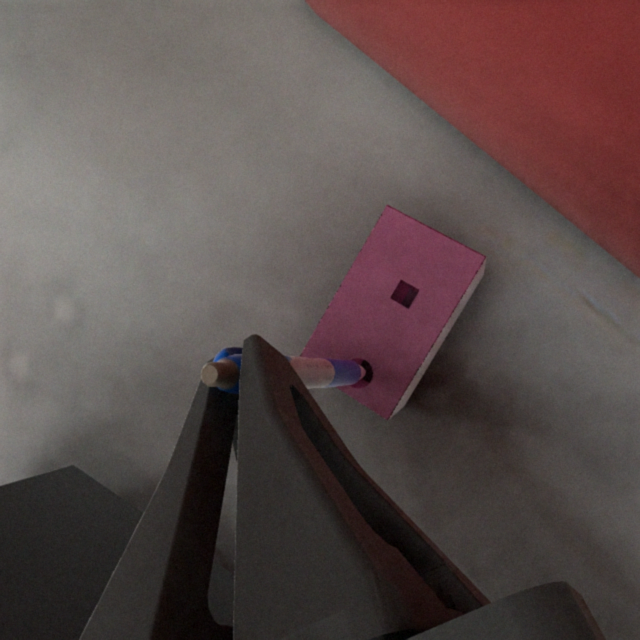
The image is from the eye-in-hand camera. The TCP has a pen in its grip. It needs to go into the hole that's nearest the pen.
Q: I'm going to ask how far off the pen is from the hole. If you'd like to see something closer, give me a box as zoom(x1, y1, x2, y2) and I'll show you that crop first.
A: zoom(320, 320, 420, 420)
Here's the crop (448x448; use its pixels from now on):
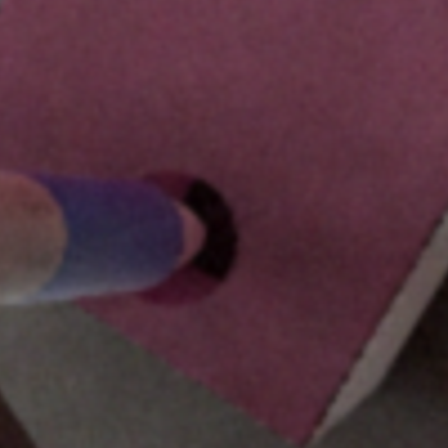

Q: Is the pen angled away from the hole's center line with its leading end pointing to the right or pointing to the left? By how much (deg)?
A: 1.9° right

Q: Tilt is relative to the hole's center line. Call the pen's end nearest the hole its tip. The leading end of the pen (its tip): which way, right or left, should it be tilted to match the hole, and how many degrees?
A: Left, 1.9°

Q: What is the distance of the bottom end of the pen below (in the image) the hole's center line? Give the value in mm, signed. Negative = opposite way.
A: -1

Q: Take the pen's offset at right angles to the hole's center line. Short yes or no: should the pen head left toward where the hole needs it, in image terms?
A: Yes

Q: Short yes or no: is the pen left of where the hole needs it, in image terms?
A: No

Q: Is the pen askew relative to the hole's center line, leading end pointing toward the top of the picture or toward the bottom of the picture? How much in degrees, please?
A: 2.5° down
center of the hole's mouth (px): (169, 238)
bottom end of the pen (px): (184, 234)
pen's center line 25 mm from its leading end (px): (120, 234)
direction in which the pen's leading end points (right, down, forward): [0.30, 0.09, 0.95]
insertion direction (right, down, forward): [0.27, 0.05, 0.96]
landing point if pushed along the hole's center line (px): (189, 232)
